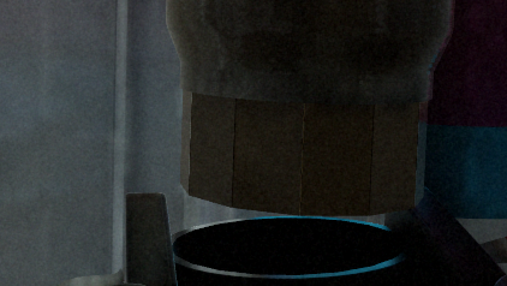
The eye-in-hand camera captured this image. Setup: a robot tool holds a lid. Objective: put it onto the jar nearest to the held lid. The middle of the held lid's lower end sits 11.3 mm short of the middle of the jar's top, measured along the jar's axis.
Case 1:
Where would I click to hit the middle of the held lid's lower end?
(286, 242)

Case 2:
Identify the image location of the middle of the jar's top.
(300, 190)

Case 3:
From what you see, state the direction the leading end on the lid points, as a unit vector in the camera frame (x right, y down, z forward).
[-0.04, -1.00, -0.06]

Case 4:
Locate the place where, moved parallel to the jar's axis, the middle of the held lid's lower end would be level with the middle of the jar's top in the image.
(289, 177)

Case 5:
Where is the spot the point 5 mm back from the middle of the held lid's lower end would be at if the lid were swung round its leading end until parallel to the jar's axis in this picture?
(285, 271)

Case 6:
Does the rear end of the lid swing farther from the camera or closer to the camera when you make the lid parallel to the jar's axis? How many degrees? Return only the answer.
Farther, 1°

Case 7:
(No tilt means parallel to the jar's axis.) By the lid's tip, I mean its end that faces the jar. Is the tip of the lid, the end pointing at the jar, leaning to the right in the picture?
No

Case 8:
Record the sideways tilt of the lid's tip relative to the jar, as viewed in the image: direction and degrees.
Left, 4°

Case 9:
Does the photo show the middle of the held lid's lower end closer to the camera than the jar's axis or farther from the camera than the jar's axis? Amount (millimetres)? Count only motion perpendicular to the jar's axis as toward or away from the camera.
Farther, 10.7 mm

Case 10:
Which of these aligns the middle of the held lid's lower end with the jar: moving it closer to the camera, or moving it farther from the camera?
Closer
